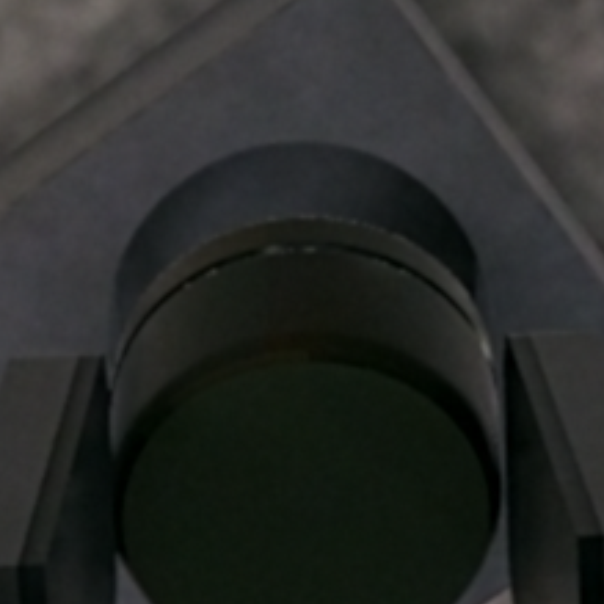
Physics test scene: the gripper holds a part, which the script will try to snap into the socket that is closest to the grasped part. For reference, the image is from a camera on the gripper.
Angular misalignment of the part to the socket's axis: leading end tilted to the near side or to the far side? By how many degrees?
10.7° to the near side
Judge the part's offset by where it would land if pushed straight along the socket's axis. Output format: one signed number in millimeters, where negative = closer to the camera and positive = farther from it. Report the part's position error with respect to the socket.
-3.2
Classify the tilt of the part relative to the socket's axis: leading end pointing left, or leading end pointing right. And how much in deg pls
1.4° right
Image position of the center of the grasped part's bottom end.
(304, 379)
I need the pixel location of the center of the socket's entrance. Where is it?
(299, 325)
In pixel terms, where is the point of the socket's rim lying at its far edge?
(309, 504)
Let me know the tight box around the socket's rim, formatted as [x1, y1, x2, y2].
[107, 142, 488, 504]
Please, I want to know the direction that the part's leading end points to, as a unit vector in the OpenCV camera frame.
[-0.06, -0.34, 0.94]
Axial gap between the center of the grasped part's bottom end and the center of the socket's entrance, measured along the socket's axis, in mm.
20.1 mm
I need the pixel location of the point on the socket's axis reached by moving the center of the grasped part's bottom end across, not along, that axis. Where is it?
(304, 416)
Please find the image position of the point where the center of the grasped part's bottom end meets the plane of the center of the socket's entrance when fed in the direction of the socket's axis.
(299, 293)
